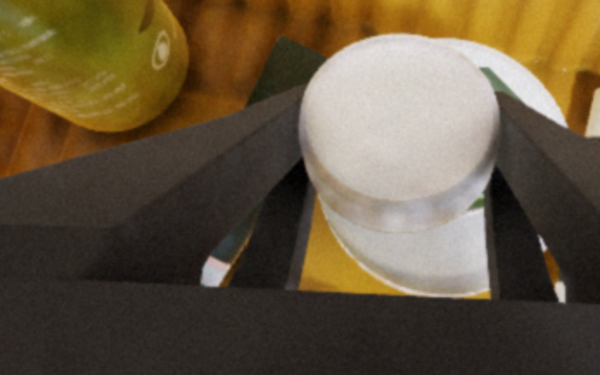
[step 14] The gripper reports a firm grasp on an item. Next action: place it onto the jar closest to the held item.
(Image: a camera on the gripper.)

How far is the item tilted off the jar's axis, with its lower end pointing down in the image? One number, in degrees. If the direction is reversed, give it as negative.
16
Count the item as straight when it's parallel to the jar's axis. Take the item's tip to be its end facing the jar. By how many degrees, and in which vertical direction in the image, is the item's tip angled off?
16° down
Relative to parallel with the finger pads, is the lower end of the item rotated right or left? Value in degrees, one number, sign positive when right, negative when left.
0
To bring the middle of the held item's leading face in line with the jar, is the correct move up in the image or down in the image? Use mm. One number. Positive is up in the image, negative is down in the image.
6.4
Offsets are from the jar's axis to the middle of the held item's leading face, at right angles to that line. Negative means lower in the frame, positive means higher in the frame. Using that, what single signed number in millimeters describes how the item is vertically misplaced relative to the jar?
-6.4 mm
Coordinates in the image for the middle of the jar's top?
[461, 128]
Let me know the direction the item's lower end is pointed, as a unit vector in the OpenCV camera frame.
[-0.01, 0.51, 0.86]
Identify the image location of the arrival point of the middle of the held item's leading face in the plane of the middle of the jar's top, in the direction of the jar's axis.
[400, 161]
